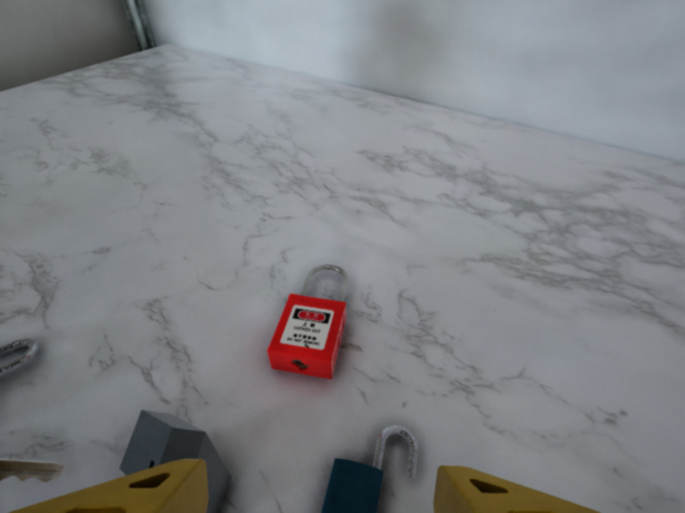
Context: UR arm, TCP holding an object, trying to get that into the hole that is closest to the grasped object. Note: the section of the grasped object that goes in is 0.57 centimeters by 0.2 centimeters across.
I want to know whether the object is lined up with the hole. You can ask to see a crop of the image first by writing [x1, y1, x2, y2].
[0, 263, 250, 513]
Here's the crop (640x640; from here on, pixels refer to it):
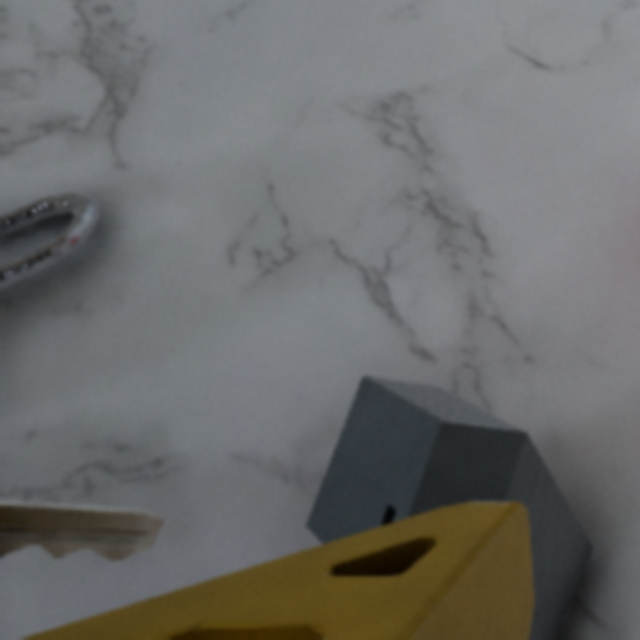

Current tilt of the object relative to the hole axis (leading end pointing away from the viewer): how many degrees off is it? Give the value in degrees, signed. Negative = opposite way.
1.1
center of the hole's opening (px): (383, 533)
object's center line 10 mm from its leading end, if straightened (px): (65, 529)

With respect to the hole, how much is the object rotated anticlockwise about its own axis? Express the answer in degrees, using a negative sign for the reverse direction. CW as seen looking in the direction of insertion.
2.0

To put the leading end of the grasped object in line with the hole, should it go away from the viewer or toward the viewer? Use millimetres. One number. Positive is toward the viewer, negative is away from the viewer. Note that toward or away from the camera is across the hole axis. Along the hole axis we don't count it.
-4

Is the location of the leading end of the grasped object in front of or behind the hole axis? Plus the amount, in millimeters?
4 mm in front

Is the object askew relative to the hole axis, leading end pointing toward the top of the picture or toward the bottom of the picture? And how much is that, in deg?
0.4° up
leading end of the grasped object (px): (157, 533)

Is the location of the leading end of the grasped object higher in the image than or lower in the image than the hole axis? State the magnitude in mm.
1 mm lower
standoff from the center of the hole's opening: 30 mm
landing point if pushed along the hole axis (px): (391, 544)
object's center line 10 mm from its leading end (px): (65, 529)
